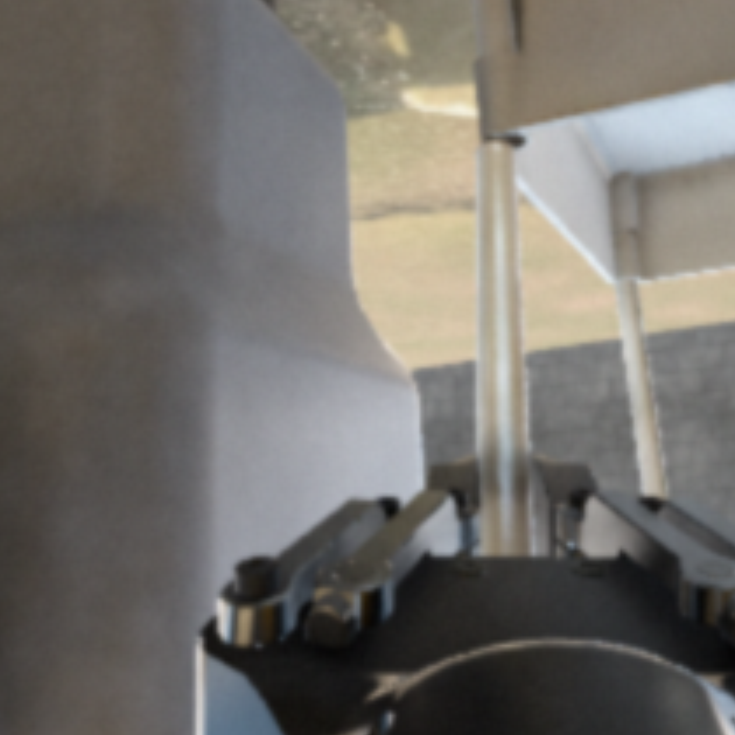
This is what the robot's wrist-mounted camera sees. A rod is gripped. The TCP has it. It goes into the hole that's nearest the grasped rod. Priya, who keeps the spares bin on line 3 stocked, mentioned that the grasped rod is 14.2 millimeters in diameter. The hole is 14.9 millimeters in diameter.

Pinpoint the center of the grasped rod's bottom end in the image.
(495, 153)
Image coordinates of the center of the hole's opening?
(506, 142)
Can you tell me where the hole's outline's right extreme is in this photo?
(527, 140)
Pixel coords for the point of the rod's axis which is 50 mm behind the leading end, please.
(498, 268)
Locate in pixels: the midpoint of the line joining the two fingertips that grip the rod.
(502, 460)
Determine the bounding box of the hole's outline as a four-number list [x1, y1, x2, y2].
[485, 134, 526, 151]
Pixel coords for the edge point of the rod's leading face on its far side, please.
(496, 166)
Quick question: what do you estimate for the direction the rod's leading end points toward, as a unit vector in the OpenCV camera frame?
[-0.02, -0.80, 0.60]
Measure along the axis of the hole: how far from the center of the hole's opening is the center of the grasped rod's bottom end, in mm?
3.8 mm
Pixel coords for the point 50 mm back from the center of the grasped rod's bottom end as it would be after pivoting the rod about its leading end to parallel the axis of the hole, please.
(509, 289)
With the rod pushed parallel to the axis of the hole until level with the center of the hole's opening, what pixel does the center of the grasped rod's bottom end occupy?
(494, 143)
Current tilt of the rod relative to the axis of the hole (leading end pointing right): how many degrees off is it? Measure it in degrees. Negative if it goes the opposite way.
+3
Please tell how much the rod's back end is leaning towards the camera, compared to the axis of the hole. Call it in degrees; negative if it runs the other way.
+20
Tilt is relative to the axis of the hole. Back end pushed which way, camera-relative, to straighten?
Away from the camera.
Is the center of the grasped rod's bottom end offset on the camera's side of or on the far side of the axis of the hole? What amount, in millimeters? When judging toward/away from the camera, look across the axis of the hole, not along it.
Unclear from this view: probably between 11.0 mm to the camera's side and 3.0 mm to the far side. I'd look again from closer, or from another side.
